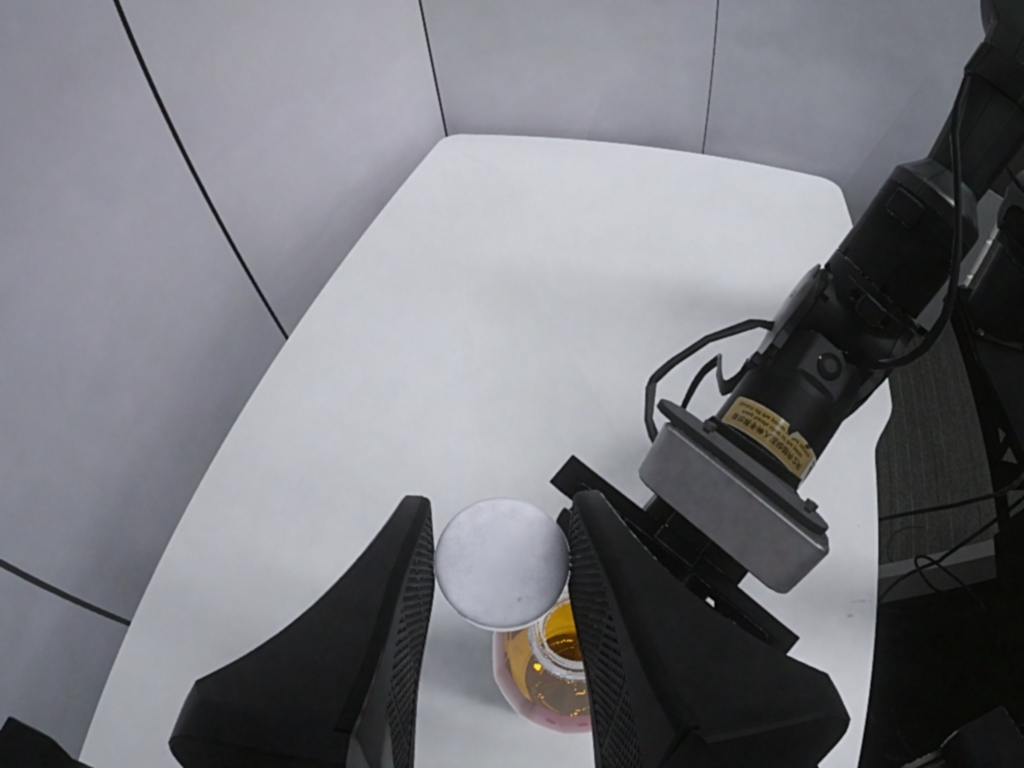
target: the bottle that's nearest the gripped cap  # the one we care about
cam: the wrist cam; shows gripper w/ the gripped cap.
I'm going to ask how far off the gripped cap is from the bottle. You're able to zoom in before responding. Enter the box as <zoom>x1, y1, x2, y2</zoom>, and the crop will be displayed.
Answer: <zoom>330, 368, 730, 768</zoom>
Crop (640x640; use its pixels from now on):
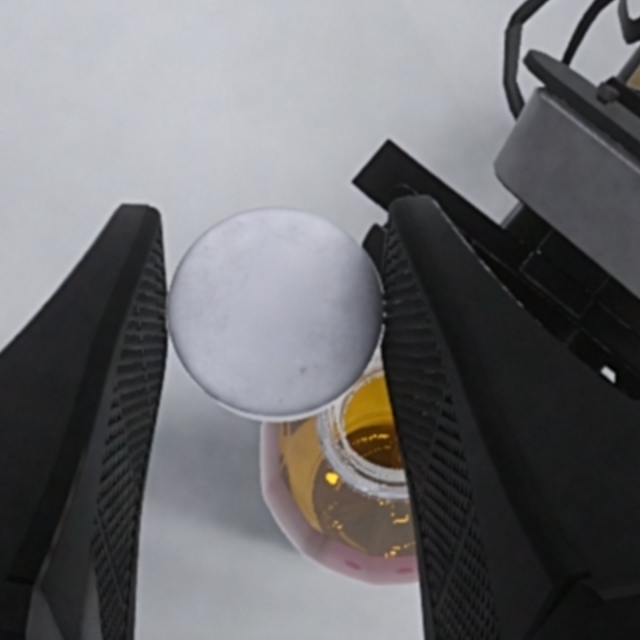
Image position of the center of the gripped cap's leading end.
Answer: [276, 323]
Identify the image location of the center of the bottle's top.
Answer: [399, 407]
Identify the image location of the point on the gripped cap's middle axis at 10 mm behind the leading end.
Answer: [275, 310]
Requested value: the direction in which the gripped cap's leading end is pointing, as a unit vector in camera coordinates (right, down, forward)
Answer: [0.00, 0.50, 0.86]
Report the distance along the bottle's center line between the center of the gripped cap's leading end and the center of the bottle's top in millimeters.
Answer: Hard to tell from nearly end-on: about 12 to 27 mm. A side view would settle it.
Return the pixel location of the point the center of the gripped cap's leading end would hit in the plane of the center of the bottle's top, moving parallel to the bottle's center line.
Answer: [289, 351]
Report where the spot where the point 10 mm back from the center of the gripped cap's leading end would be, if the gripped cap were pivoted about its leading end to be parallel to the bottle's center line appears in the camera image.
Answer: [268, 303]
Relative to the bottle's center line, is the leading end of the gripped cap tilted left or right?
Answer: Left
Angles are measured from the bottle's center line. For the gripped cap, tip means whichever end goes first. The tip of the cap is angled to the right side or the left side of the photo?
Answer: It is angled to the left side.
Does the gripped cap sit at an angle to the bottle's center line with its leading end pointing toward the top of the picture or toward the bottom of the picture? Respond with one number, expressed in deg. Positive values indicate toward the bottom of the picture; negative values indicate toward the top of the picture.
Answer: -6
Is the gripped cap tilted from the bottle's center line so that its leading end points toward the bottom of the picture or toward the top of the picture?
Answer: Up
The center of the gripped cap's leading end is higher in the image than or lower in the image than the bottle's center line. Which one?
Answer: Higher
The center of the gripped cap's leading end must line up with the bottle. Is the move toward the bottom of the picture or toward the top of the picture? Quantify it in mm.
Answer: Down, 10.5 mm
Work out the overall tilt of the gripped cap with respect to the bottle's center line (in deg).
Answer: 9°
